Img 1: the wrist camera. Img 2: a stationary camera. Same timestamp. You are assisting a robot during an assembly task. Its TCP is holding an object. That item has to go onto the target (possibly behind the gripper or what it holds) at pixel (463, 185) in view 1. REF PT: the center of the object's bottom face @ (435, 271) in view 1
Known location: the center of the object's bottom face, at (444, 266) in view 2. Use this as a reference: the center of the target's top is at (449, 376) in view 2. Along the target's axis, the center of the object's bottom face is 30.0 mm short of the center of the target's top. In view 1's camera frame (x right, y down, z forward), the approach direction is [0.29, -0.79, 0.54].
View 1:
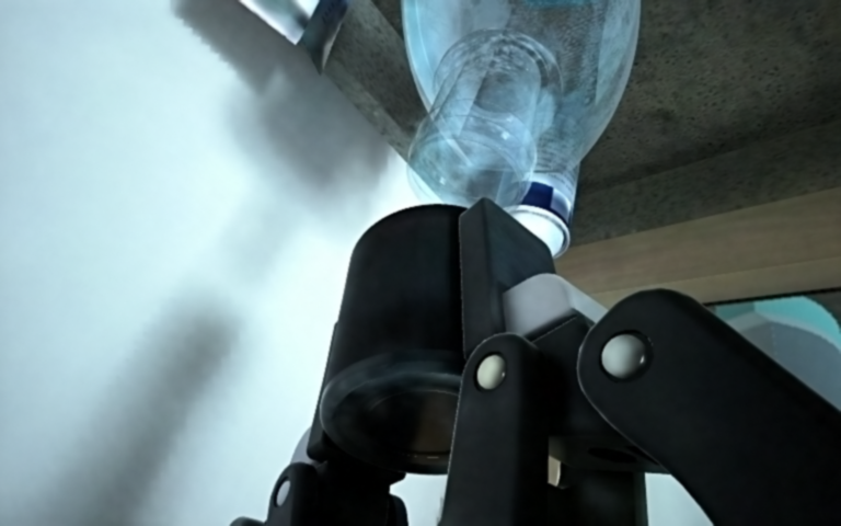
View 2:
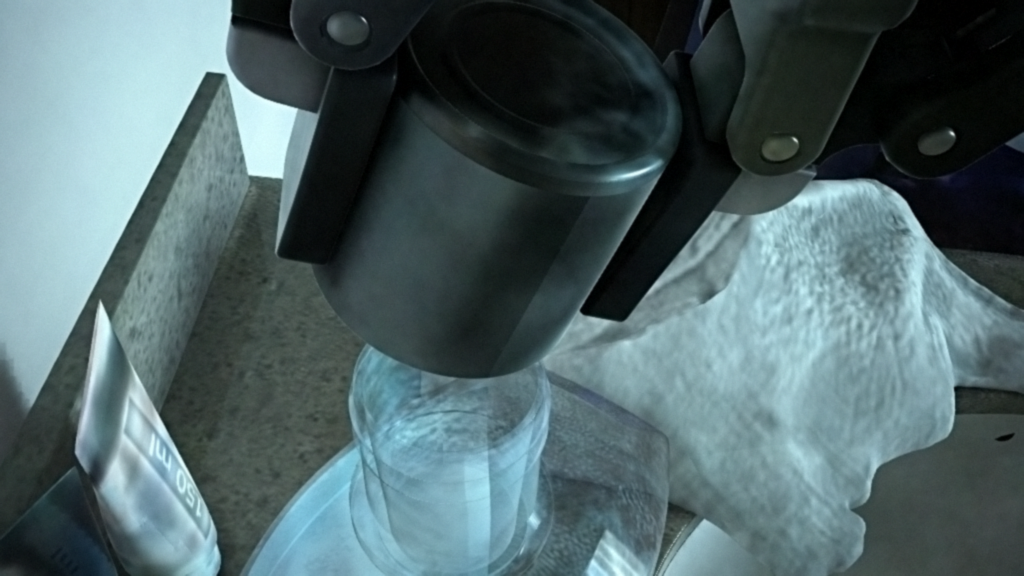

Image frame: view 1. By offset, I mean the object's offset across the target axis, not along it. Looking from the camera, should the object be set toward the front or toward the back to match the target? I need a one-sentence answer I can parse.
It should be set toward the front.
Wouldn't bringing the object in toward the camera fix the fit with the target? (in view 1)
Yes
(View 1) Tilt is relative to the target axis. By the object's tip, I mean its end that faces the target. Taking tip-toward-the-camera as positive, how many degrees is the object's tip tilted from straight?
-15 degrees
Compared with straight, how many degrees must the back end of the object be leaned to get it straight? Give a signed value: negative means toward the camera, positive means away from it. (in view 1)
+15°
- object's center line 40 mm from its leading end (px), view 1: (427, 418)
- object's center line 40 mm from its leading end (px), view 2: (538, 73)
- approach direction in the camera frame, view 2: [-0.03, 0.66, 0.75]
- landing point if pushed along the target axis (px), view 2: (446, 380)
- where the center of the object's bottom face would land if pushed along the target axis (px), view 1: (464, 187)
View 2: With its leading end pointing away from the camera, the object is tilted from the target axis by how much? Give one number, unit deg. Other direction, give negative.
2
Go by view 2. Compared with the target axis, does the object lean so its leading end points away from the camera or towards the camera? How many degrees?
away, 2°
